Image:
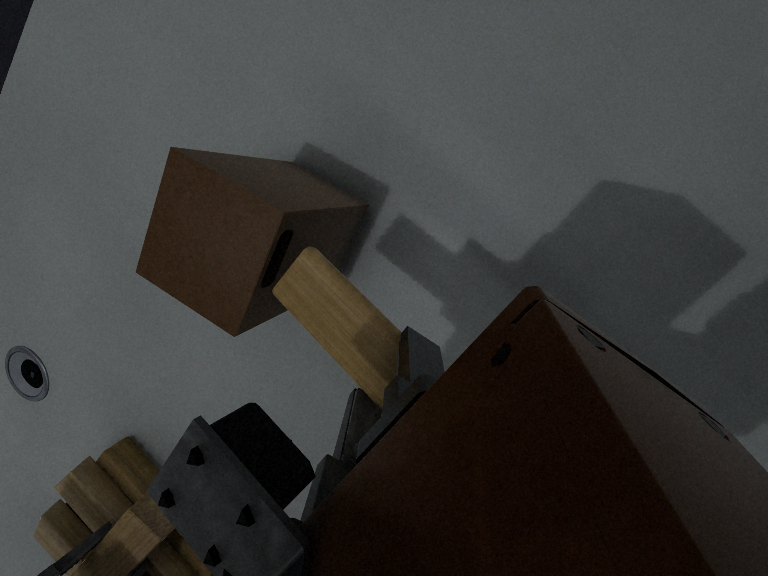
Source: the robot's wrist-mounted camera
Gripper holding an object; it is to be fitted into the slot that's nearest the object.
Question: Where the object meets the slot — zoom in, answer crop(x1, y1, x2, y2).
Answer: crop(150, 100, 430, 380)
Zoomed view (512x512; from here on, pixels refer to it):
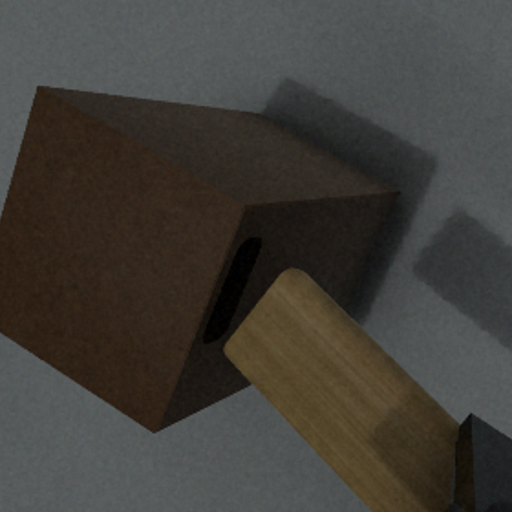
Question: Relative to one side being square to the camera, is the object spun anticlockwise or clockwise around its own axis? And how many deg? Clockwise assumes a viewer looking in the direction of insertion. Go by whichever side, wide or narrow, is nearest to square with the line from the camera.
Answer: 19 degrees anticlockwise
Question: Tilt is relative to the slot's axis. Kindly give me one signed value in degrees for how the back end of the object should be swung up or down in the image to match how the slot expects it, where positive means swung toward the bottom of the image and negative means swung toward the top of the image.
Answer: -13°
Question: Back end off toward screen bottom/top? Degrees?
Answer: Toward screen bottom, 13°
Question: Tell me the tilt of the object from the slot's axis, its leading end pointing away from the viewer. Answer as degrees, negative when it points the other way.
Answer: 5
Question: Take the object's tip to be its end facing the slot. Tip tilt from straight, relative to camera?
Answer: 5° away from the camera.
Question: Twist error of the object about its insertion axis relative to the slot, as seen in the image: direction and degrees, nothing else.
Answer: clockwise 10°
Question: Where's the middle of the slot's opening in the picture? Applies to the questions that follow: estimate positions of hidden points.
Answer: x=232, y=291
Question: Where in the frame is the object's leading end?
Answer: x=260, y=309
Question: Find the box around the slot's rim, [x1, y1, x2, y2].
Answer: [203, 237, 261, 343]
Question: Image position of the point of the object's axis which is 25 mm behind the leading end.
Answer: x=328, y=378
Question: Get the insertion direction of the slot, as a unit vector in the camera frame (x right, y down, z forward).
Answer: [-0.85, -0.50, 0.17]
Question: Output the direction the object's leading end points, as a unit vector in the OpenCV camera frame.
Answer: [-0.70, -0.67, 0.26]
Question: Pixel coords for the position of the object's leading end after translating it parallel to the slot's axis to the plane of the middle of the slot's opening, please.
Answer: x=227, y=289
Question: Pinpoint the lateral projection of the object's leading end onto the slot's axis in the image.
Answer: x=264, y=310
